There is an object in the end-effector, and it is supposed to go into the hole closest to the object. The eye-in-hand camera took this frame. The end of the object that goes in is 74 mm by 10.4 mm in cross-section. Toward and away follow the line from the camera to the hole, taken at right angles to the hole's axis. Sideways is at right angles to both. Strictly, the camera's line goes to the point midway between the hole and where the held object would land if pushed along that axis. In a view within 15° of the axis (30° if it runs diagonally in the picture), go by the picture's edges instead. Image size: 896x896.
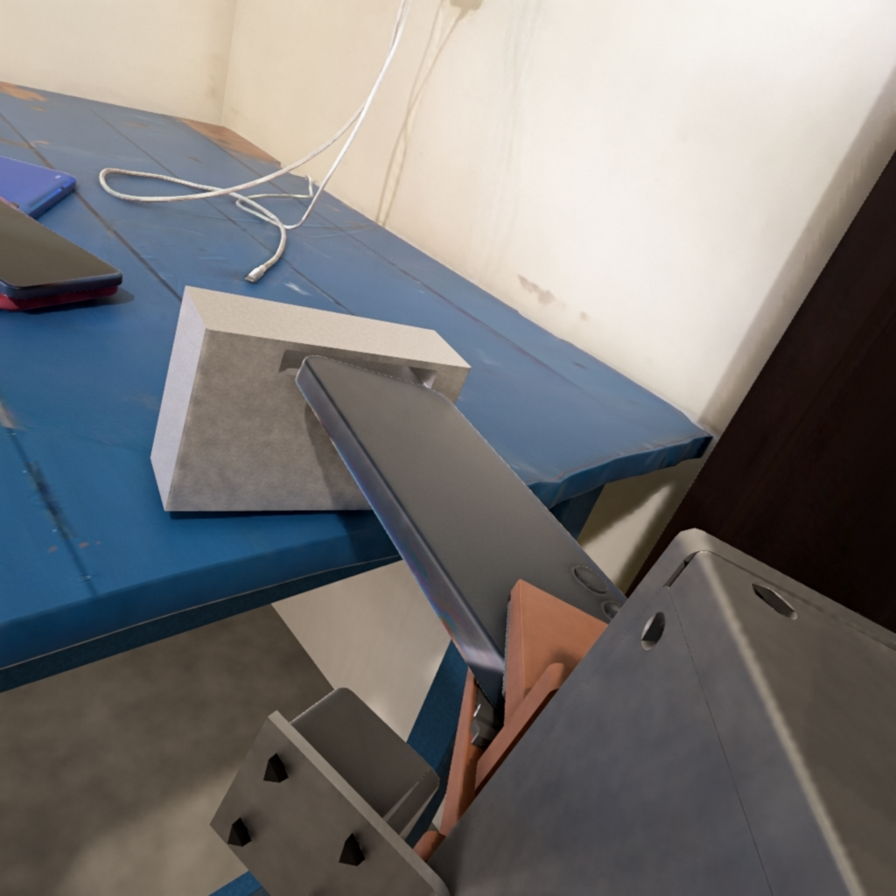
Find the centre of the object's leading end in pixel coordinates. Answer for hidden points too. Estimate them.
[370, 381]
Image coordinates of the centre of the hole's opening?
[363, 371]
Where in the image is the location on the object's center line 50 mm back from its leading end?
[420, 446]
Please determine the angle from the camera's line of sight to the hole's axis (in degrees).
37 degrees
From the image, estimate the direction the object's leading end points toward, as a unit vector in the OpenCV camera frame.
[-0.46, -0.56, 0.69]
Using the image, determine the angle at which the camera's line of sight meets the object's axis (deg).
38 degrees
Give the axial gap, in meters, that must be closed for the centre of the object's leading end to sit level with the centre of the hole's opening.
0.0090 m
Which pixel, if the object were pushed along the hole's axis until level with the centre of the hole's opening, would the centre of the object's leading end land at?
[362, 371]
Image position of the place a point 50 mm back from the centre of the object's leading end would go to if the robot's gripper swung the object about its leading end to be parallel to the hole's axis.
[420, 446]
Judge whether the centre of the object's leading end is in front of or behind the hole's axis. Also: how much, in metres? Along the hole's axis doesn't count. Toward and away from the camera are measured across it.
in front, 0.0004 m
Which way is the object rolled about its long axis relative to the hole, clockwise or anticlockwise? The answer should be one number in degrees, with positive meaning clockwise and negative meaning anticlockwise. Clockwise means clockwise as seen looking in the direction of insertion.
8
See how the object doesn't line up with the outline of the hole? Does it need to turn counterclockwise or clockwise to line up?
counterclockwise
